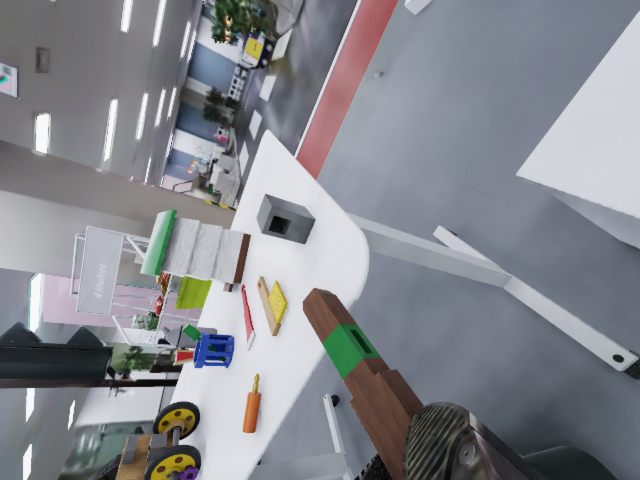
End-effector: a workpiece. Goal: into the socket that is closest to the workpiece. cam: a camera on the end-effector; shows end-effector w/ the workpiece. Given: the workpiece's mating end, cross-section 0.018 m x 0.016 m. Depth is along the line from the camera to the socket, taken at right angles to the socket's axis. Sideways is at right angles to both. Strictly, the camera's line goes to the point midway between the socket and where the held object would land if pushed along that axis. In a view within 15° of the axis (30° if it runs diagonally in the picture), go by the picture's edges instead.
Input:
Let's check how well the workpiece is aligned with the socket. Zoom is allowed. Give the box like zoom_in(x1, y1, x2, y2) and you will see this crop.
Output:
zoom_in(190, 150, 430, 390)
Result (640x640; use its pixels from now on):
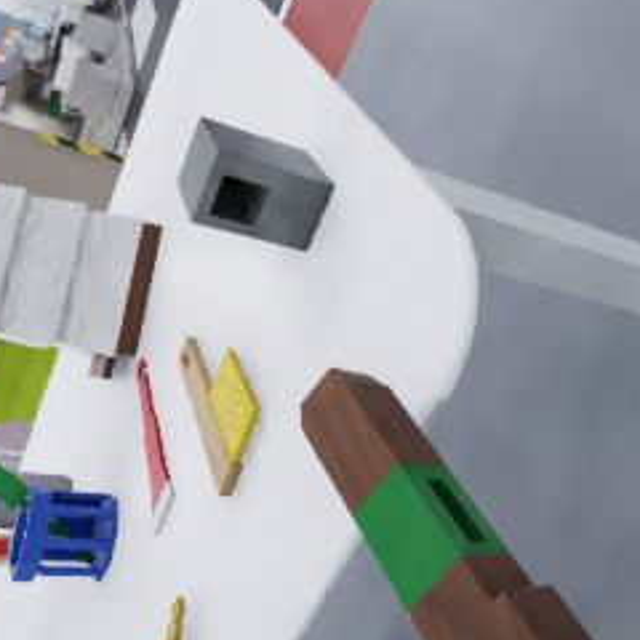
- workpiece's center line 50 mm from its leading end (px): (457,576)
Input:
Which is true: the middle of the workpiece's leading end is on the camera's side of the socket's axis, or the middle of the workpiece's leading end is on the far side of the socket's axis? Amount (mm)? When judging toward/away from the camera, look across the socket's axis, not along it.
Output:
camera's side, 0.2 mm
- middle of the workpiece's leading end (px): (334,389)
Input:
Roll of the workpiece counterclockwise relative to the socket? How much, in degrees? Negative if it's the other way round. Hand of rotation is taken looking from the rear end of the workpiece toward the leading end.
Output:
-11.9
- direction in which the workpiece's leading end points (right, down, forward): [-0.48, -0.58, 0.66]
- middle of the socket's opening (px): (239,201)
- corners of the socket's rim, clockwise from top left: (224,174), (270,188), (254,226), (208,214)
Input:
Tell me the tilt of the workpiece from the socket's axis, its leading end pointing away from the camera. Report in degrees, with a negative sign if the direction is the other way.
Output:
-15.2
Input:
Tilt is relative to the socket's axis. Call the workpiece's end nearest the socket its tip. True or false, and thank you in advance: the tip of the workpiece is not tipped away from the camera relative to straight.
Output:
True
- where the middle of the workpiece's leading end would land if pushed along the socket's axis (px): (238,201)
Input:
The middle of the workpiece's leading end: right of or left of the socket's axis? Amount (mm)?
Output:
left, 0.2 mm
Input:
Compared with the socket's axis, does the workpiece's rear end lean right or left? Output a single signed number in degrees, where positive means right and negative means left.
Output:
+5.2
